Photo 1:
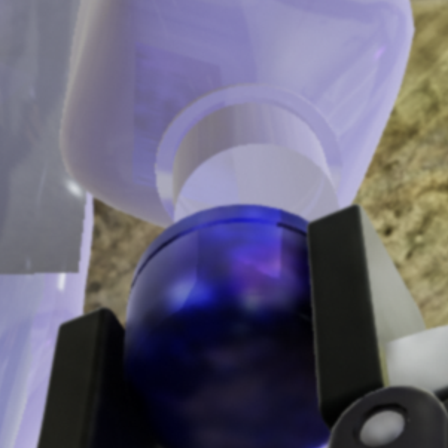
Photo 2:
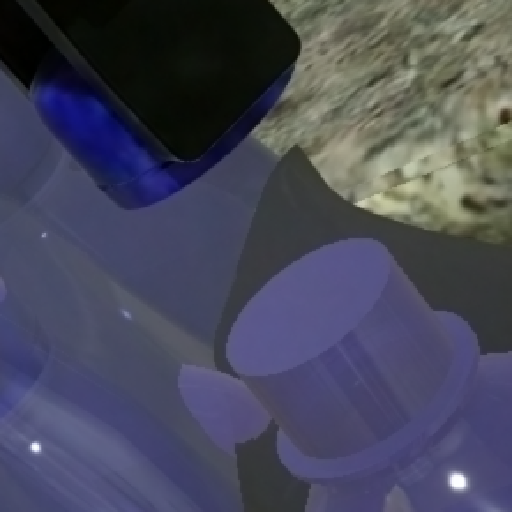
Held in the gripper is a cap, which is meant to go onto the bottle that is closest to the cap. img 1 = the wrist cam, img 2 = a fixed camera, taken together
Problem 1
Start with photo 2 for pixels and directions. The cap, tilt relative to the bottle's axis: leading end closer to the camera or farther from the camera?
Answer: closer
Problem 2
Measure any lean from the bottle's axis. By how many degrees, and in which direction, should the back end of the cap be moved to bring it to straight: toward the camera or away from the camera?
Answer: 4°, toward the camera
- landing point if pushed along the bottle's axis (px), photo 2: (320, 280)
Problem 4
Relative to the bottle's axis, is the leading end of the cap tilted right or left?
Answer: right
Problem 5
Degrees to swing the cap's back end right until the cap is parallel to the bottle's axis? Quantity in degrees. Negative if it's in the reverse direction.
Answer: 4
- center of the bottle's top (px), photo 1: (257, 218)
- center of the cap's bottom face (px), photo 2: (203, 125)
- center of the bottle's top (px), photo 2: (306, 305)
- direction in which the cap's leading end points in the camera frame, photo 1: [0.02, -0.45, 0.89]
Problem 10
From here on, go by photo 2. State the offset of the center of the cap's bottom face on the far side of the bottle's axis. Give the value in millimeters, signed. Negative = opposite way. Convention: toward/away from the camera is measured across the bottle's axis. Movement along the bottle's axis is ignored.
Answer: 3.4
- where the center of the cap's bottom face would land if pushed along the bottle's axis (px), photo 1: (231, 203)
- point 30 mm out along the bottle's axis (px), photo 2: (179, 139)
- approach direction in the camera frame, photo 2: [0.58, 0.71, 0.40]
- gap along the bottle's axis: 28.1 mm
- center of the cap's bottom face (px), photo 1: (243, 299)
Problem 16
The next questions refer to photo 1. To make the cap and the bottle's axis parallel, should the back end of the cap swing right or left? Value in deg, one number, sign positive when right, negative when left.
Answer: 4
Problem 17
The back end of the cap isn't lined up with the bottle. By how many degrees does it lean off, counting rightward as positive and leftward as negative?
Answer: -4°
